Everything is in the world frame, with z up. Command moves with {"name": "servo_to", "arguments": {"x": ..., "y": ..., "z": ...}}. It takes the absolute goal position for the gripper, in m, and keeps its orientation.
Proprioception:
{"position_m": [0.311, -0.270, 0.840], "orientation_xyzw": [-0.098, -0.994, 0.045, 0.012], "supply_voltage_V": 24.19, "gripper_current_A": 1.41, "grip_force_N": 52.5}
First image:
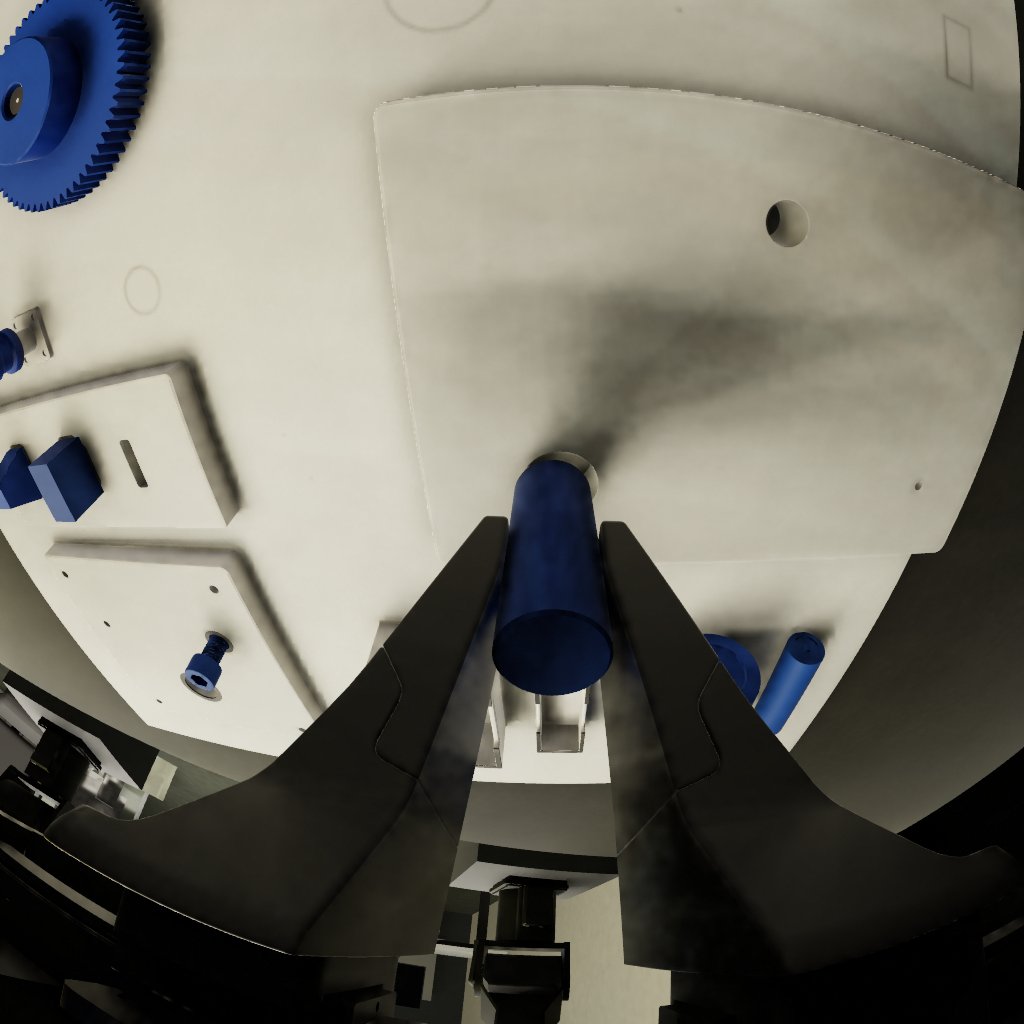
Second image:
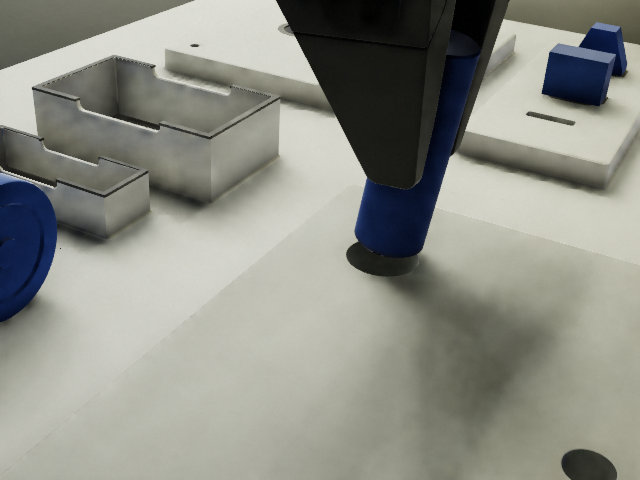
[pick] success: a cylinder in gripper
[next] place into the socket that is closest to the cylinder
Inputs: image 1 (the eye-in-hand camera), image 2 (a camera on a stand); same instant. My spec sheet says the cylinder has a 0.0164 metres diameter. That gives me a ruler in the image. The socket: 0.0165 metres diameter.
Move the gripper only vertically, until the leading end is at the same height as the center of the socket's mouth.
{"name": "servo_to", "arguments": {"x": 0.311, "y": -0.270, "z": 0.836}}

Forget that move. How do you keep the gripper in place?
{"name": "servo_to", "arguments": {"x": 0.311, "y": -0.270, "z": 0.840}}
